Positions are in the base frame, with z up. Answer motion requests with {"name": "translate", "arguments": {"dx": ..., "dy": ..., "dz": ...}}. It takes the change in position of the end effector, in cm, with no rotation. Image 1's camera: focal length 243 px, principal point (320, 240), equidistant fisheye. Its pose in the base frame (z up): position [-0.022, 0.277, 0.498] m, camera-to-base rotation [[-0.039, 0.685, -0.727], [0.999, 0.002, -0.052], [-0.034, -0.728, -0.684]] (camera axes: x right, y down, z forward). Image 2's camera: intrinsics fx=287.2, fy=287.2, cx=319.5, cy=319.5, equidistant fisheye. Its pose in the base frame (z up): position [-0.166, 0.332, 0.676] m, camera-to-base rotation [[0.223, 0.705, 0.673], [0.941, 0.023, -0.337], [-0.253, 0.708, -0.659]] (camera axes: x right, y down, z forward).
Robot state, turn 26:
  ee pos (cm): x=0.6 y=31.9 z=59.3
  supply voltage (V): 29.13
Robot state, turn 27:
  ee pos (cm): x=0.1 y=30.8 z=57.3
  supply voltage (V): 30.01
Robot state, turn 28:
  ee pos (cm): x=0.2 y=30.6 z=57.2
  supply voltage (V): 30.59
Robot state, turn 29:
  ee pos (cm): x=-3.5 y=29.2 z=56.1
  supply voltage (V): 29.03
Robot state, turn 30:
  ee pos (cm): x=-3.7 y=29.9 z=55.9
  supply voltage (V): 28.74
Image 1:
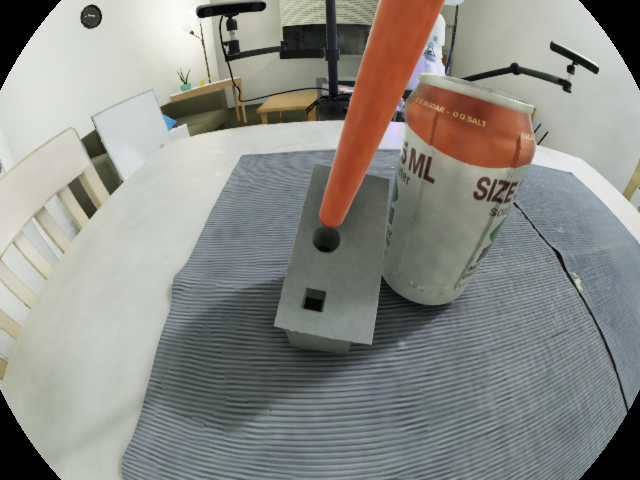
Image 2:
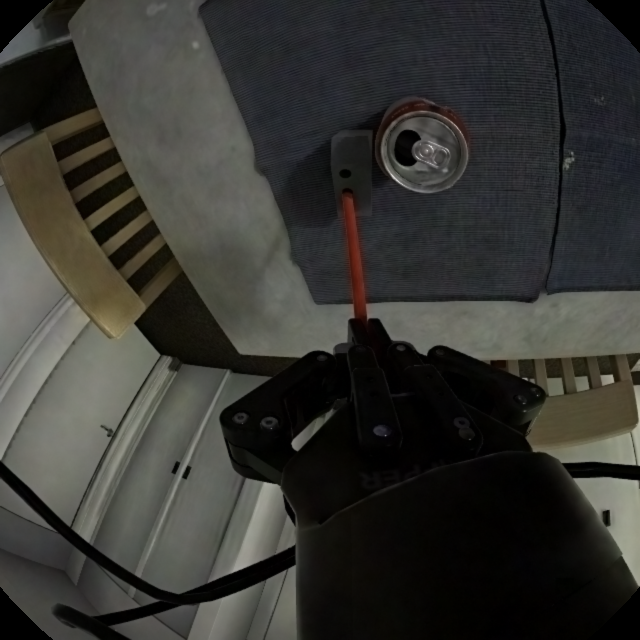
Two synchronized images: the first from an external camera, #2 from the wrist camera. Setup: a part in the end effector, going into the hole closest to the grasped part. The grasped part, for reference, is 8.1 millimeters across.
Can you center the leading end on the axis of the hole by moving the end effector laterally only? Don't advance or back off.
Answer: {"name": "translate", "arguments": {"dx": 0.4, "dy": -0.1, "dz": -0.2}}

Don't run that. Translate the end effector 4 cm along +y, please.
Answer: {"name": "translate", "arguments": {"dx": 0.0, "dy": 4.0, "dz": 0.0}}
